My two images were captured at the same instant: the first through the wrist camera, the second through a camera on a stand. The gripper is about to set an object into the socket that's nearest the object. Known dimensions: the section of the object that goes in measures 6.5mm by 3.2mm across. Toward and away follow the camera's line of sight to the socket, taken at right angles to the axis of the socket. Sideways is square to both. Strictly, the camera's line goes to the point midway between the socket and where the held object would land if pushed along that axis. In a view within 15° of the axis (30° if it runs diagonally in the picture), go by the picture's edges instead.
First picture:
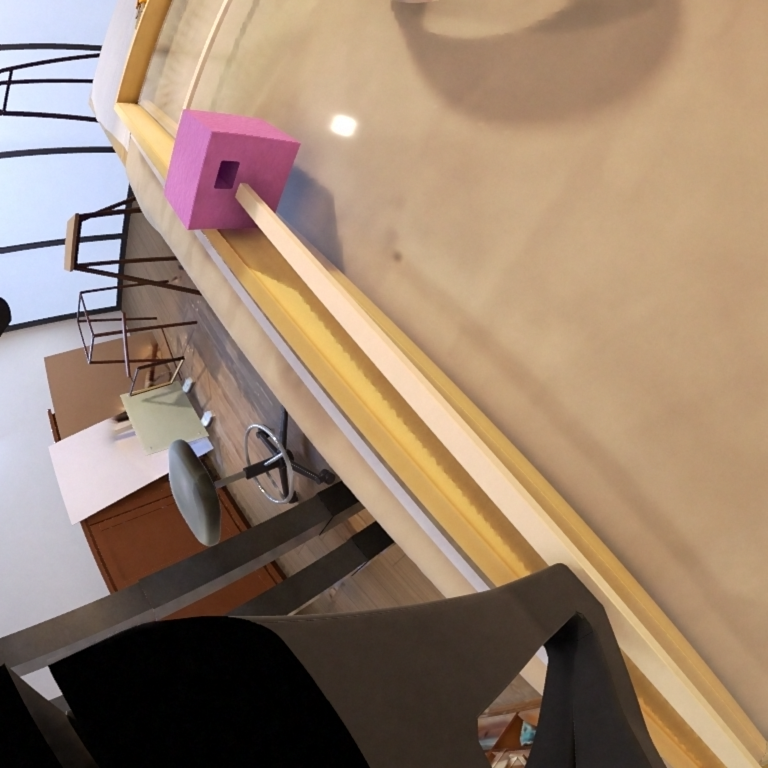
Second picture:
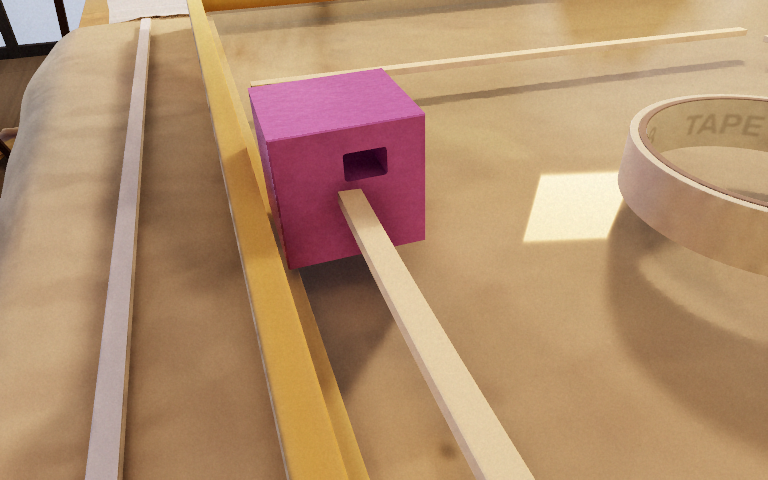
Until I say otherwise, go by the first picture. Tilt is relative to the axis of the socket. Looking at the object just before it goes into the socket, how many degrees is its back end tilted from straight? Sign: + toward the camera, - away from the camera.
+3°

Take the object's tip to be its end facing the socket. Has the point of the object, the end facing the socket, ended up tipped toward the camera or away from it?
Away from it

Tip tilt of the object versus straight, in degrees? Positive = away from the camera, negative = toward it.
+3°

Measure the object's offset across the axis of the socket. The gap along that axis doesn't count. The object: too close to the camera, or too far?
Too far

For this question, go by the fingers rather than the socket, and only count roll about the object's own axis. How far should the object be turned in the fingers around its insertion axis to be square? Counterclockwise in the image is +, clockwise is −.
-10°

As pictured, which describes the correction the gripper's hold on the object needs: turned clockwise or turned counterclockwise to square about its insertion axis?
It needs to be turned clockwise.
